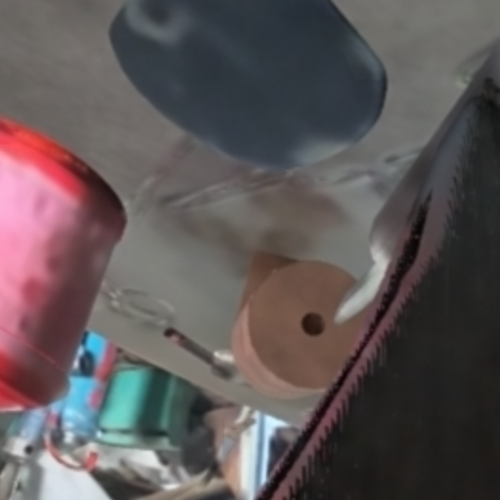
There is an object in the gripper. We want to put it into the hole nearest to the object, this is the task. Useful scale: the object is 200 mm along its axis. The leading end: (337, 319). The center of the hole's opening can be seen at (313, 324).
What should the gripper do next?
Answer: Tilt the object's rear end 5 degrees toward the bottom of the picture, pivoting on its leading end. Shift the object 3.8 mm to the left and 0.8 mm toward the top of the picture. Then guide it straight in.

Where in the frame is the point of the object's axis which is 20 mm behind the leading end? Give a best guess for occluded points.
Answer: (354, 303)

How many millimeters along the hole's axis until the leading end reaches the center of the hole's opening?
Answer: Hard to tell from nearly end-on: probably 1 to 28 mm. A look from the side would settle it.

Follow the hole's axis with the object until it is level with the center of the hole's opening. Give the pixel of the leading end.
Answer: (325, 328)
